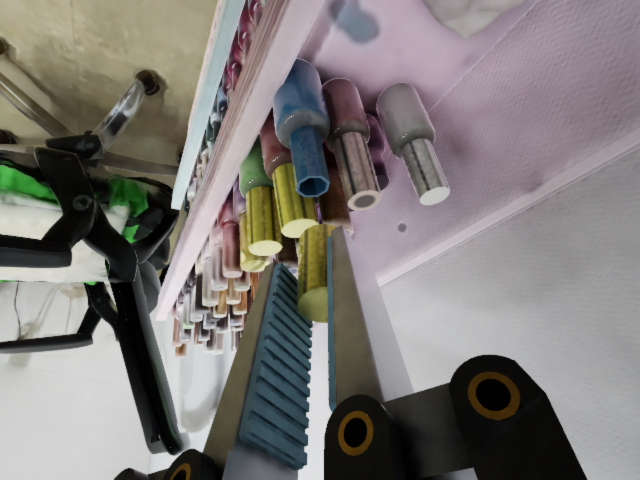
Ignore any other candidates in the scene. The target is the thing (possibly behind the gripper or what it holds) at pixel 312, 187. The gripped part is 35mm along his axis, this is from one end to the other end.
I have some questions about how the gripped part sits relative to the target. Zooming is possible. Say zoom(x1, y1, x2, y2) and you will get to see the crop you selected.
zoom(190, 150, 410, 370)
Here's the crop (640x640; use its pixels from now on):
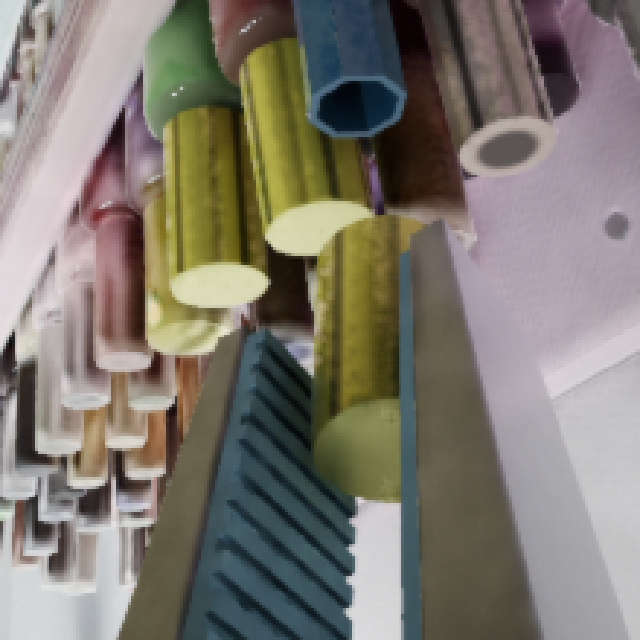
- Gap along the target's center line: 25.9 mm
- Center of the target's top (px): (357, 107)
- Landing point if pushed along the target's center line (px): (362, 133)
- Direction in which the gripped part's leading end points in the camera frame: [-0.03, -0.63, 0.77]

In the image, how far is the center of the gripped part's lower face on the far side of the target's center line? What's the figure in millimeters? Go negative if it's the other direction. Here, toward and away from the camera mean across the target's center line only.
6.8

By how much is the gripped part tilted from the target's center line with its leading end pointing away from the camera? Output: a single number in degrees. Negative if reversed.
22

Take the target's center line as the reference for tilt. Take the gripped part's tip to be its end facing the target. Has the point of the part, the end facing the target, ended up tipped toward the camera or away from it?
Away from it

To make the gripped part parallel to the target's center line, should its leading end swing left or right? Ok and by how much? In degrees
Left, 4 deg

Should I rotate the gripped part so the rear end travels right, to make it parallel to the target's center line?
Yes
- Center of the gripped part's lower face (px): (385, 269)
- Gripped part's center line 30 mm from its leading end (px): (394, 422)
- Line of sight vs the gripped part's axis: 40 deg
